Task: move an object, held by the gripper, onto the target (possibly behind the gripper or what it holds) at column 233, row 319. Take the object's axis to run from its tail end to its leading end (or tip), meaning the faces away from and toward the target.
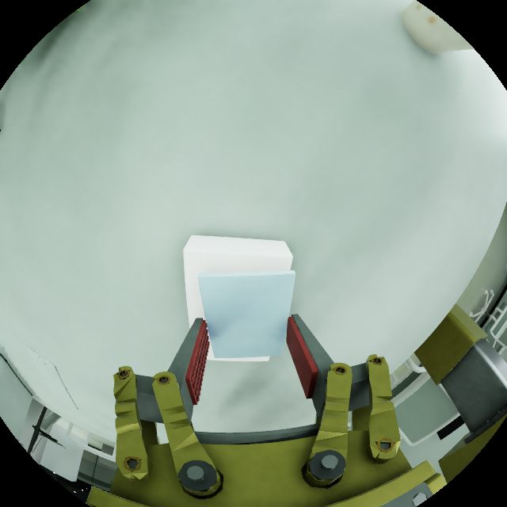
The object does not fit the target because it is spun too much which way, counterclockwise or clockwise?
counterclockwise
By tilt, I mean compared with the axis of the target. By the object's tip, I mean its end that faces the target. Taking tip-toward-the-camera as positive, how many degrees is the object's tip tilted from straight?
4 degrees
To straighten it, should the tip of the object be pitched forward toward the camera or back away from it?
The tip should be pitched back away from the camera.
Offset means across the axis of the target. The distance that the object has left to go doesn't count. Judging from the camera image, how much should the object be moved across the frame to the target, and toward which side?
9.3 mm toward the left
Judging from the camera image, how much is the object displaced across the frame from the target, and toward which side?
9.3 mm toward the right
